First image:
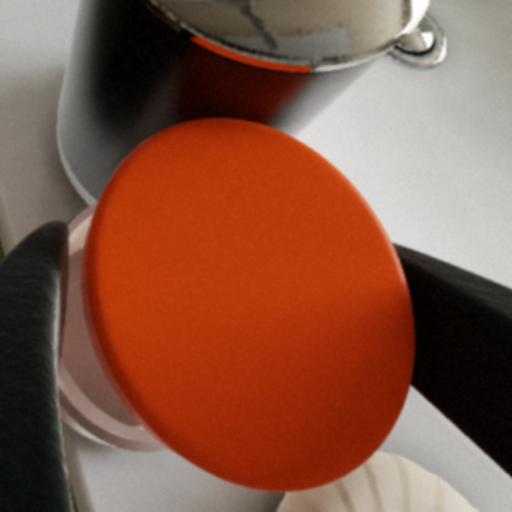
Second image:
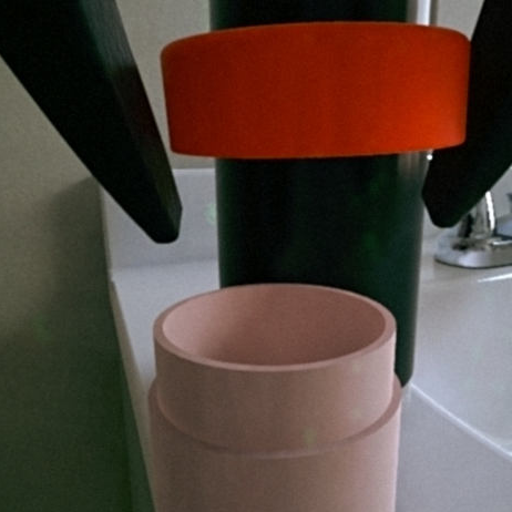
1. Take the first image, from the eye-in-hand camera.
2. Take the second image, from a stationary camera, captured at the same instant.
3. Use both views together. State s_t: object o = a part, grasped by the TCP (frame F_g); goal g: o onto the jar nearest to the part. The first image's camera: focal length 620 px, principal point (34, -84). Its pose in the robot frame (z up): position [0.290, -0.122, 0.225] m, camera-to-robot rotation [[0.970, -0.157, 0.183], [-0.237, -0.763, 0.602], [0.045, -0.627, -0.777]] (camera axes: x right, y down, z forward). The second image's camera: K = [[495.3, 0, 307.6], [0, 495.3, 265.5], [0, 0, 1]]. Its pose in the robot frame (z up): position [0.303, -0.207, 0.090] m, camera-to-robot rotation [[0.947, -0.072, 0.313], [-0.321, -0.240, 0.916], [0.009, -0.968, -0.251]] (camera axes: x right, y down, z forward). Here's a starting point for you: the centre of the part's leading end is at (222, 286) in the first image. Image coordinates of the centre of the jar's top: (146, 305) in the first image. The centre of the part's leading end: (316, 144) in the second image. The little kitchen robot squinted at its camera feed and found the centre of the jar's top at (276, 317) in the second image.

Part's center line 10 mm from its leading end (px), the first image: (236, 280)
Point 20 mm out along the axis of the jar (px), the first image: (163, 292)
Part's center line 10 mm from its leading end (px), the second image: (315, 89)
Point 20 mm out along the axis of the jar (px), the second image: (275, 224)
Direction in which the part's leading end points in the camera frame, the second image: [0.03, 0.95, 0.30]
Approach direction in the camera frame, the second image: [-0.01, 0.97, 0.25]
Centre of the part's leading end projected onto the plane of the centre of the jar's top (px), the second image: (314, 318)
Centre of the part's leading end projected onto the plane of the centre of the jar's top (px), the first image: (180, 311)
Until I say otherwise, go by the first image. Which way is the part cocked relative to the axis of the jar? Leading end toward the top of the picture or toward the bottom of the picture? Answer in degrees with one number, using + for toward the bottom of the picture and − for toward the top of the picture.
-3
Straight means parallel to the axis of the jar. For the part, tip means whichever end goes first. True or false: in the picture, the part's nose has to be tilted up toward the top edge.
False
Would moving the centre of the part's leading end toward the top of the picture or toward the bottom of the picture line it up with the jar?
Up
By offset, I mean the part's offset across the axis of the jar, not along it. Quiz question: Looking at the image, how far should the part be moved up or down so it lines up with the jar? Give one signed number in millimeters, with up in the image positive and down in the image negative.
+1 mm
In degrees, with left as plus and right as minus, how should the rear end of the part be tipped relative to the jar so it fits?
-3°
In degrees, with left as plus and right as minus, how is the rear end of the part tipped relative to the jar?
+3°
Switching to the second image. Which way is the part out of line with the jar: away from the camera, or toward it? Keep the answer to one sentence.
It is out of line toward the camera.
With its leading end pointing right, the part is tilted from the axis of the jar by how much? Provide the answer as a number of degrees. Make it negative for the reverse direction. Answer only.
3
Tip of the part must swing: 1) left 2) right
1
